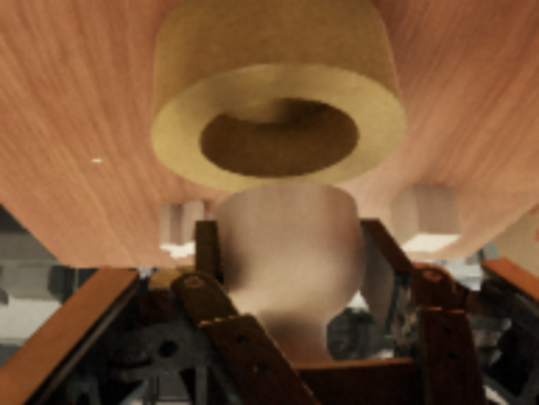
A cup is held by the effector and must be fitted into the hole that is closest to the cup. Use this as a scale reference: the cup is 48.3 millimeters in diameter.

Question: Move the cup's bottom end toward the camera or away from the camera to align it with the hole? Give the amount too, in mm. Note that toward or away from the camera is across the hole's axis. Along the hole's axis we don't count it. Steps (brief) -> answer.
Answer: Leading end at (286, 211), hole at (279, 143)
Gap along the axis ≈ 18.4 mm
Pushed straight in, it lands at (282, 161)
Its miss has a component of 17.9 px away from the camera
Scale that way ≈ 1.45 px/mm
Offset = 17.9 / 1.45 = 12.3 mm
Answer: toward, 12.3 mm
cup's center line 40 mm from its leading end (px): (293, 334)
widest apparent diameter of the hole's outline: 161 px
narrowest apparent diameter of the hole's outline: 79 px
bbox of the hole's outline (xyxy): [199, 98, 358, 178]
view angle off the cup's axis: 68°
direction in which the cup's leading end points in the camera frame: [-0.01, -0.94, 0.34]
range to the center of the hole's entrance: 16.9 cm
